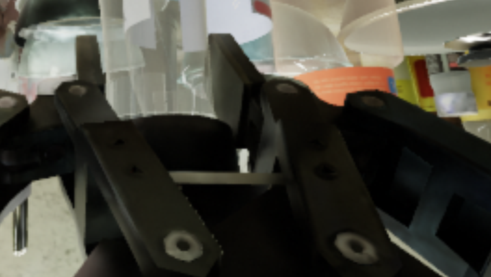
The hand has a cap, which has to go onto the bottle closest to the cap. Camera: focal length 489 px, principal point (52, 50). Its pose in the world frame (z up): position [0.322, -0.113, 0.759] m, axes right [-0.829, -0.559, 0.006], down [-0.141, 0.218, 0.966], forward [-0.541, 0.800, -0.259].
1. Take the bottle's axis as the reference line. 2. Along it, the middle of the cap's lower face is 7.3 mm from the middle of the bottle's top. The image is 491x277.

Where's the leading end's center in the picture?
(162, 137)
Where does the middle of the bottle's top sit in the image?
(160, 118)
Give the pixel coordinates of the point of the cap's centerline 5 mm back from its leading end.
(164, 153)
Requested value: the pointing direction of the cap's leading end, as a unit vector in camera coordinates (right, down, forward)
[0.00, -0.88, 0.47]
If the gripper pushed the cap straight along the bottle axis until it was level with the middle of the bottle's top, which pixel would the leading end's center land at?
(161, 113)
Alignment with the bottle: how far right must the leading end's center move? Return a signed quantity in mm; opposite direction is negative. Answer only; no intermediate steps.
0
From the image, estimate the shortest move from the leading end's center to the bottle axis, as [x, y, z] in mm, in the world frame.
[-9.0, 9.2, 0.0]
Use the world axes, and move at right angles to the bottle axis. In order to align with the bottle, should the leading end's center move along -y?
no
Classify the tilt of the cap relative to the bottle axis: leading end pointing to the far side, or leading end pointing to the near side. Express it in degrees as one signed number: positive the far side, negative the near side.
12.7
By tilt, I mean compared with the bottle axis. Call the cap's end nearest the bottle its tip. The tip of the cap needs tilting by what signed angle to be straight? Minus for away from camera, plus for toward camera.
+12.7°
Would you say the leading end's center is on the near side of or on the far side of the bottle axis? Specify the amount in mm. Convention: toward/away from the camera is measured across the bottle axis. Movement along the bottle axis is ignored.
Can't tell exactly from this view: probably between 31 mm to the near side and 10 mm to the near side. A closer look or another angle would help.
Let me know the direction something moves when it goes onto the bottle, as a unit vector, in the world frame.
[0.00, 0.00, -1.00]
